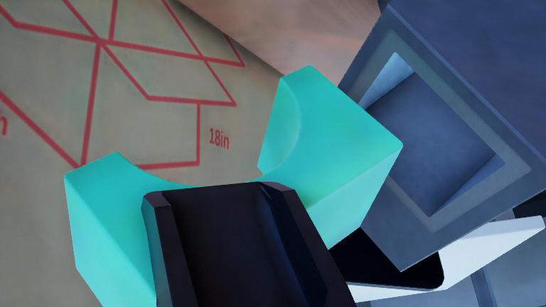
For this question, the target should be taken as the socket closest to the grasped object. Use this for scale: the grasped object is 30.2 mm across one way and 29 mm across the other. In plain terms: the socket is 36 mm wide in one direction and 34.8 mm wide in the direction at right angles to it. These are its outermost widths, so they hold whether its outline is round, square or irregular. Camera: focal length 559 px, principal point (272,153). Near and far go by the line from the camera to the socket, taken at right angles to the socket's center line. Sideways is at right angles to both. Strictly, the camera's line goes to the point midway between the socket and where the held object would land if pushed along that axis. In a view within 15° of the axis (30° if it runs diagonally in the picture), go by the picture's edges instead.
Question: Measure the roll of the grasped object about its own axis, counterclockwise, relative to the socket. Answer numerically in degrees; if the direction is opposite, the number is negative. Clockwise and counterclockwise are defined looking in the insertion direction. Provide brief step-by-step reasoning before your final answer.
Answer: Across its leading end, its midline runs from (295,110) to (381,188)
Matched to the socket, that would run from (299,101) to (376,196)
So it's rolled about 13° counterclockwise
Answer: 13
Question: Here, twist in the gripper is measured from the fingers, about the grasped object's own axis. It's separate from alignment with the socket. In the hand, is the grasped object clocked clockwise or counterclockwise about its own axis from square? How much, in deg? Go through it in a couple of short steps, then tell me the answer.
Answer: Across its leading end, its midline runs from (295,110) to (381,188)
Square in the fingers, that would run from (298,104) to (378,193)
So it's rolled about 8° counterclockwise
Answer: counterclockwise, 8°
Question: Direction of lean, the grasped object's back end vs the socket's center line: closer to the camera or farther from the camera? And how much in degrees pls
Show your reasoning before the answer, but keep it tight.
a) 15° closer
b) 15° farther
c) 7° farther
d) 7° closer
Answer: If it were straight, the grasped object would be seen about 58° from end-on
It's seen about 51° from end-on
Its back end leans 58 - 51 = 7° closer to the camera, so its leading end points farther from the camera
Answer: d
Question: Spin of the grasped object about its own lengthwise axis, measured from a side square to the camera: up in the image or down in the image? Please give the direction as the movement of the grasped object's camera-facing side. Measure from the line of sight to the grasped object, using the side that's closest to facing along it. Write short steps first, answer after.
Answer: Across its leading end, its midline runs from (295,110) to (381,188)
Square to the camera, that would run from (305,95) to (368,201)
So it's rolled about 26° up in the image
Answer: up
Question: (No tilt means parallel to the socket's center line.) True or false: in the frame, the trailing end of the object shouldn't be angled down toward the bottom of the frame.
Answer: False
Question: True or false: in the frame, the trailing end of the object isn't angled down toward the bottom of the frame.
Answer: True
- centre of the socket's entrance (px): (413,141)
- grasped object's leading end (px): (336,147)
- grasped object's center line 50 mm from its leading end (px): (157,253)
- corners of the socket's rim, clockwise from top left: (394,51), (506,163), (428,217), (342,125)
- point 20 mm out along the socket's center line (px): (360,186)
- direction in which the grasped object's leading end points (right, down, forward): [0.73, -0.40, 0.55]
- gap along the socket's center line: 19.0 mm
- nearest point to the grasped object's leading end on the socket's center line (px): (363,183)
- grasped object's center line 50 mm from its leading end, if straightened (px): (164,280)
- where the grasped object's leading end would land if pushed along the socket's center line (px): (388,108)
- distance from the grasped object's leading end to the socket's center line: 10.5 mm
